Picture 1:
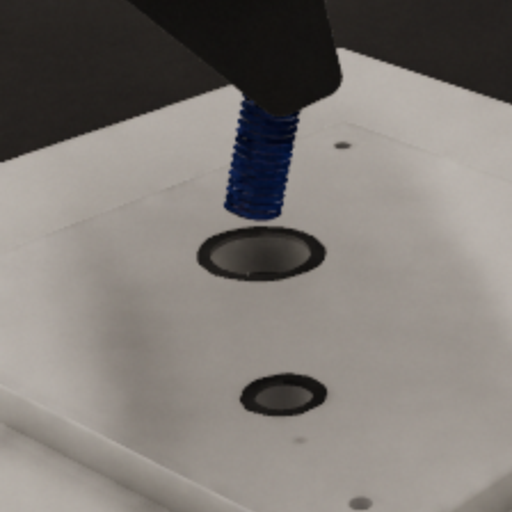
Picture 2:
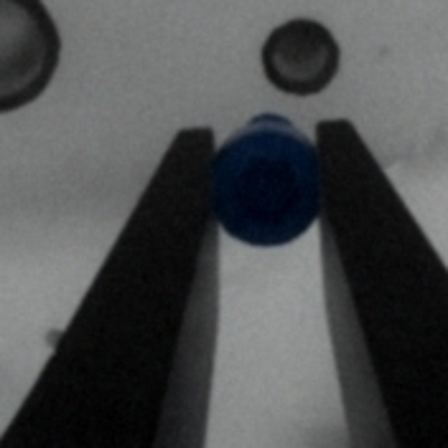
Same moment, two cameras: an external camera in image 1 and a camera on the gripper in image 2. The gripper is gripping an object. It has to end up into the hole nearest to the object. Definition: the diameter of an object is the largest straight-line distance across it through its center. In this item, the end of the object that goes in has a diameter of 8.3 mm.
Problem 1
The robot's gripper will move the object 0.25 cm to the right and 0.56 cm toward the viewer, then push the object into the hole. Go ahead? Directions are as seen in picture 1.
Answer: Not yet. Tilt the object's tail end 14° to the left and 3° toward the viewer, pivoting on its leading end. Then make that move, and guide it straight in.
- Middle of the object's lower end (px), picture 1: [252, 210]
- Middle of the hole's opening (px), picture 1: [283, 394]
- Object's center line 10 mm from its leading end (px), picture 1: [264, 147]
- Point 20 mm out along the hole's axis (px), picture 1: [275, 277]
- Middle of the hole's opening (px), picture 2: [300, 57]
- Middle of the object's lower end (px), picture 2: [268, 143]
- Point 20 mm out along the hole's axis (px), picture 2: [307, 105]
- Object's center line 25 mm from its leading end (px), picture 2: [268, 181]
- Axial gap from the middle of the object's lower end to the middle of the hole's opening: 2.82 cm
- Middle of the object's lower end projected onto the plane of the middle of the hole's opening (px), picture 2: [264, 69]
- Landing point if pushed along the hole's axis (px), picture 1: [265, 377]
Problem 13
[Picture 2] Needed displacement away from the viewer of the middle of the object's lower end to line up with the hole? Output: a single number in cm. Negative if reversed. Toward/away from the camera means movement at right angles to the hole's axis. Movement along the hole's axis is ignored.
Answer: -0.14
